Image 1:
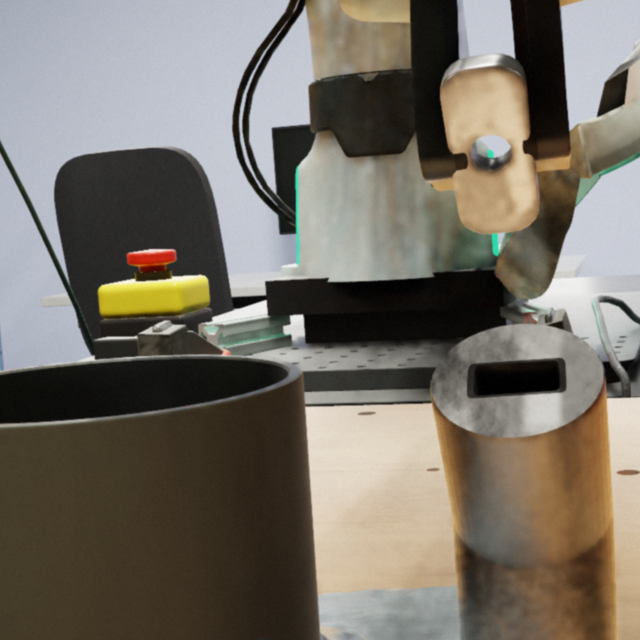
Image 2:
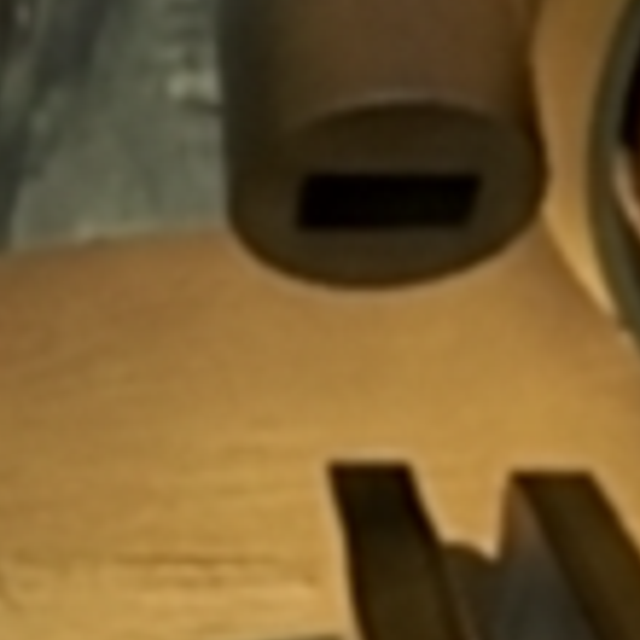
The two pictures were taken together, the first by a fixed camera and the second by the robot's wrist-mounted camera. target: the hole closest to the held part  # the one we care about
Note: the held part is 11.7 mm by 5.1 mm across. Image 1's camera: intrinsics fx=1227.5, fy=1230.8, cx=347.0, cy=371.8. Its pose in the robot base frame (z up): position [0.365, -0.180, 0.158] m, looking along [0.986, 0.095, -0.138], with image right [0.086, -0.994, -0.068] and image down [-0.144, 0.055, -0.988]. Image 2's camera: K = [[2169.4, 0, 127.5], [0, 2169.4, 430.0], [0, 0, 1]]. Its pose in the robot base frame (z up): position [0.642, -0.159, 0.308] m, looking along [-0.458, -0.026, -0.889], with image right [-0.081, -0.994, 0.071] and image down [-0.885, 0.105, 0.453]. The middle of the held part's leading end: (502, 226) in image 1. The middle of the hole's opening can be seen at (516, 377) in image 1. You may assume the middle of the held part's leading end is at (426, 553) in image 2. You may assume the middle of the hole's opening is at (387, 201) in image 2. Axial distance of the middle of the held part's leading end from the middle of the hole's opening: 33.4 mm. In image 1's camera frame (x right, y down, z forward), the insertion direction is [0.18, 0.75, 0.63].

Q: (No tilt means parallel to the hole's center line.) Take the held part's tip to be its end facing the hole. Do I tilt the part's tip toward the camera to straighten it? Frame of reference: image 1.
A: No.
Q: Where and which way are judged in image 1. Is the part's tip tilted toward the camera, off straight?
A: Yes.
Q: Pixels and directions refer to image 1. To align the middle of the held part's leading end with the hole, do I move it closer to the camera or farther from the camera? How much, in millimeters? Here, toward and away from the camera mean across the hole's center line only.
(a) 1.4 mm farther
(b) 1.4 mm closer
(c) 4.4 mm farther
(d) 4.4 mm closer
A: c
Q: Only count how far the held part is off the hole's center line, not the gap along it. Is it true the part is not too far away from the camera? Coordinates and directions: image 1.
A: Yes
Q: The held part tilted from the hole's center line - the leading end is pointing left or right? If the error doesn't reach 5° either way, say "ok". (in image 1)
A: ok
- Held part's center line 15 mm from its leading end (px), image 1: (489, 131)
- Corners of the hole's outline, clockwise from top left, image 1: (474, 365), (558, 360), (559, 390), (473, 395)
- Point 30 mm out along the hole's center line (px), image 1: (498, 228)
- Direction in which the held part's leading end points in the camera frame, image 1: [0.19, 0.82, 0.54]
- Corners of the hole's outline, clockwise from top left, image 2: (313, 175), (472, 175), (458, 226), (304, 226)
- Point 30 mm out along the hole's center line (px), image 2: (420, 493)
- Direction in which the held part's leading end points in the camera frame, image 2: [-0.01, -0.80, 0.60]
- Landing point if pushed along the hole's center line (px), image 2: (390, 230)
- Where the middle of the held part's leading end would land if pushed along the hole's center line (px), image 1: (521, 395)
